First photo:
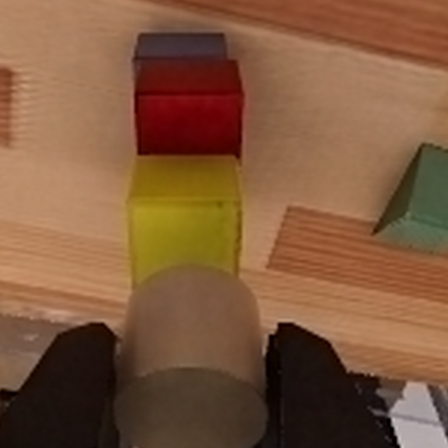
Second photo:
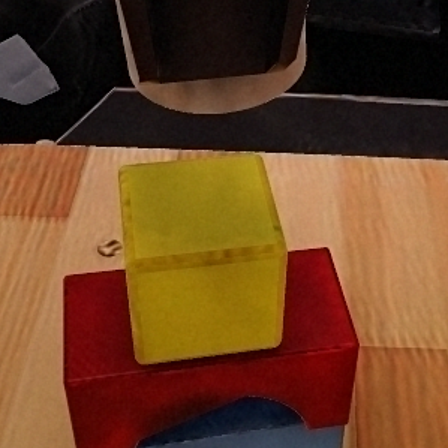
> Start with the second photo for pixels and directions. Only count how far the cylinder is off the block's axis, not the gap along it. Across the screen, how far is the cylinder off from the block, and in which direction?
4.2 mm to the right

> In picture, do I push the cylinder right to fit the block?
No

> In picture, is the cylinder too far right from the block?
Yes

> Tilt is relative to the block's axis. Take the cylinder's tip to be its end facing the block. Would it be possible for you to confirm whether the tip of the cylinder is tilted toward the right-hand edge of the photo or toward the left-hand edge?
It is tilted toward the right-hand edge.

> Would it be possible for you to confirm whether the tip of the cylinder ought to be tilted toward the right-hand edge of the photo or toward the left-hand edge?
It ought to be tilted toward the left-hand edge.

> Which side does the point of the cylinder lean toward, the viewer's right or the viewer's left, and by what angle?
The viewer's right, 4°

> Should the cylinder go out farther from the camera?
Yes
